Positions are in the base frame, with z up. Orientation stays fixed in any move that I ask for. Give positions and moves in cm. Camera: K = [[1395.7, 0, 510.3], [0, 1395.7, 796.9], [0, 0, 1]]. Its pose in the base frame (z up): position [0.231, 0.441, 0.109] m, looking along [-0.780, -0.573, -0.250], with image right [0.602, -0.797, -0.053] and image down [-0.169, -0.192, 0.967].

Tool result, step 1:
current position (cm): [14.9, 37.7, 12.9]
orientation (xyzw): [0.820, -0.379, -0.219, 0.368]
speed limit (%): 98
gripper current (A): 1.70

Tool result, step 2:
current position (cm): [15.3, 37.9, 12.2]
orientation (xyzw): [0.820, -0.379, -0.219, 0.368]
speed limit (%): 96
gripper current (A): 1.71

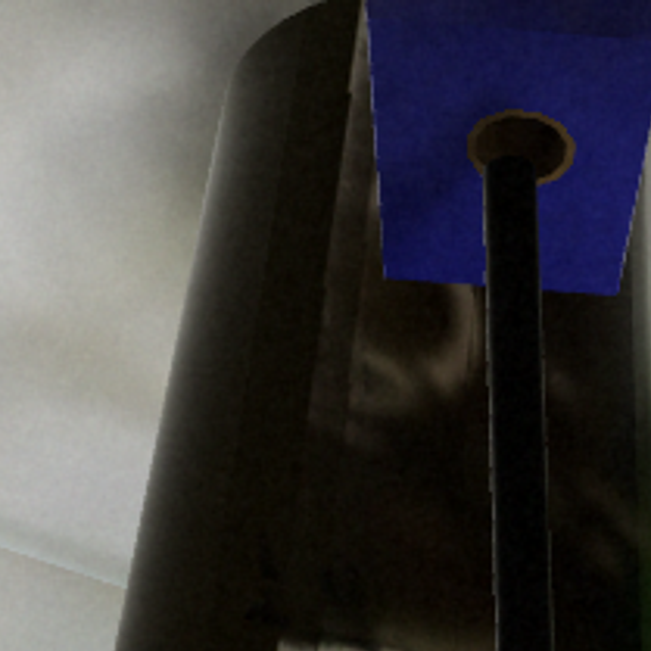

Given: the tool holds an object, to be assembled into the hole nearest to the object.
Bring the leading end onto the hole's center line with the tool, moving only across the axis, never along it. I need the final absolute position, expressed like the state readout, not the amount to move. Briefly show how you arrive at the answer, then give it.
Now at [15.3, 37.9, 12.2]
Move by [-0.4, -0.4, 0.0]
x: 15.3 - 0.4 = 14.9
y: 37.9 - 0.4 = 37.5
z: 12.2 + 0.0 = 12.2
Answer: [14.9, 37.5, 12.2]

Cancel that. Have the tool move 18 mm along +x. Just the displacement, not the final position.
[1.8, 0.0, 0.0]
